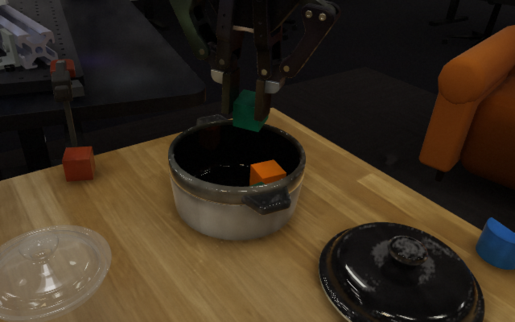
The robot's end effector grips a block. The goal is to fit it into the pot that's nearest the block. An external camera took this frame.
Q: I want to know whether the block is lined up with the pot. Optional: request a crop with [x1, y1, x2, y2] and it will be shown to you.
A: [140, 0, 390, 250]
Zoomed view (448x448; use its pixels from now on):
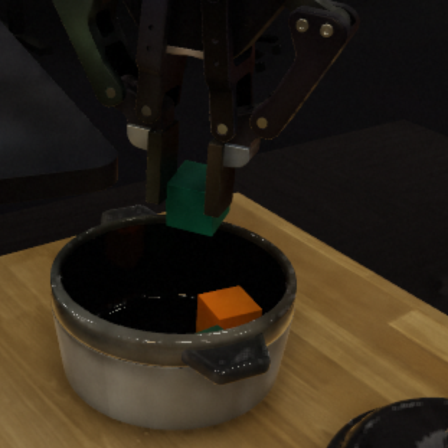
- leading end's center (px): (198,218)
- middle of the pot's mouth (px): (175,267)
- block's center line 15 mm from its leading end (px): (198,194)
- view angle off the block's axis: 55.9°
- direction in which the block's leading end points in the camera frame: [-0.01, 0.77, 0.63]
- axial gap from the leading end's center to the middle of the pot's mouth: 17 mm
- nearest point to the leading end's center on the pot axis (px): (176,237)
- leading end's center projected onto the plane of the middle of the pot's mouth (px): (196,247)

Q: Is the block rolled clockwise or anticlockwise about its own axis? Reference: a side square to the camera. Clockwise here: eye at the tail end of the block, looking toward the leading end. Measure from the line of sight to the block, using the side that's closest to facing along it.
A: clockwise

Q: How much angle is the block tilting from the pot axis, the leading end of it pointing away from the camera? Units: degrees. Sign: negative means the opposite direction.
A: 7.5

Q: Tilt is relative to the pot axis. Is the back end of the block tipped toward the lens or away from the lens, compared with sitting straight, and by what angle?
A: Toward the lens, 7.5°

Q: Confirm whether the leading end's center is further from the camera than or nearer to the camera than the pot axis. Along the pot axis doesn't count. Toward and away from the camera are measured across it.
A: further

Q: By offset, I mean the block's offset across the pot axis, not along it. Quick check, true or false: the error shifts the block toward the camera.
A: False
